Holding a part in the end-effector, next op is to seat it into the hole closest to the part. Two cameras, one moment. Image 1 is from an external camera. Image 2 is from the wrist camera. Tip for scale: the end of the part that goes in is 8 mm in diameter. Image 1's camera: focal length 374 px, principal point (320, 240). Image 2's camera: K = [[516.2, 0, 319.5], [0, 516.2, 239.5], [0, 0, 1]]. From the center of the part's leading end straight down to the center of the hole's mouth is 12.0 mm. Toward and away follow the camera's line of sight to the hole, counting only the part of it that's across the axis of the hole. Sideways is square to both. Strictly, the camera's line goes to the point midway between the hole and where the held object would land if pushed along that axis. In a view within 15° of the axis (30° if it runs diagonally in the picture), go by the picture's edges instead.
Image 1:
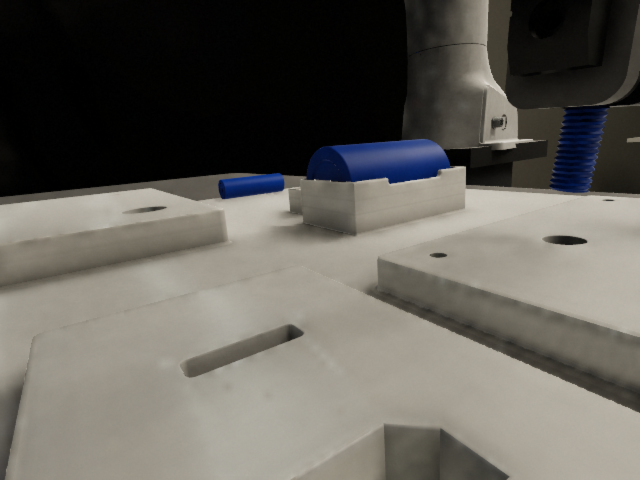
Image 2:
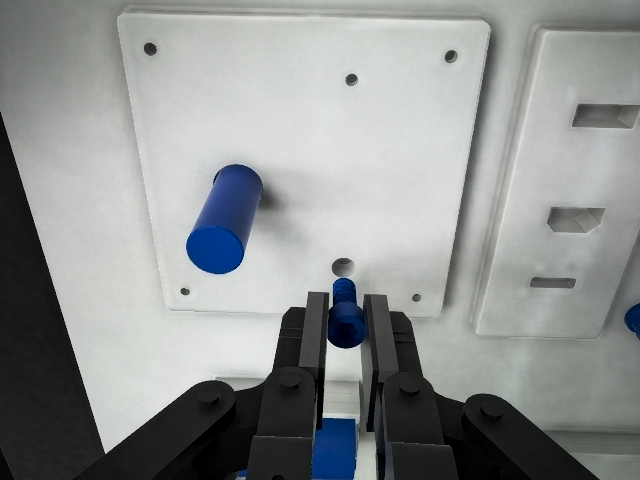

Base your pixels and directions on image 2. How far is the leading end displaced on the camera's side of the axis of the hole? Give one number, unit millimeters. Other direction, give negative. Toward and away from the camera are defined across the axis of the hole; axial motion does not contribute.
0.0
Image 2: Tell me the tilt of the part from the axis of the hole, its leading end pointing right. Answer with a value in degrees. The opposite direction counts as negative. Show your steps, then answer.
Leading end at (344, 286)
20 mm back along its center line: (345, 317)
If it were straight, that would be at (344, 323)
The difference has a component of 0.6 px right
At about 3.1 px/mm, that's 0.6 / 3.1 = 0.2 mm
Its back end leans asin(0.2 / 20) = 1° that way, so its leading end points left
=> -1
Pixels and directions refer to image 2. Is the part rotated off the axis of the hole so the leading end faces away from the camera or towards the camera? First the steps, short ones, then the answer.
Leading end at (344, 286)
20 mm back along its center line: (345, 317)
If it were straight, that would be at (344, 323)
The difference has a component of 5.5 px towards the camera
At about 2.41 px/mm, that's 5.5 / 2.41 = 2.3 mm
Its back end leans asin(2.3 / 20) = 7° that way, so its leading end points away from the camera
=> Away
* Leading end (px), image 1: (568, 189)
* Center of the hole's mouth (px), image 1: (563, 239)
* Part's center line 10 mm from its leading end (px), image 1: (578, 144)
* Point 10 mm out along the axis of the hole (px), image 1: (567, 197)
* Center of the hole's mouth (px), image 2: (343, 268)
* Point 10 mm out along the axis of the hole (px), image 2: (344, 283)
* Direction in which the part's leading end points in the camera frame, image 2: [0.02, -0.41, 0.91]
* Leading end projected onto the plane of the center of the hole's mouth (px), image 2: (343, 268)
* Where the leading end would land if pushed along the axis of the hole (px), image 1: (564, 239)
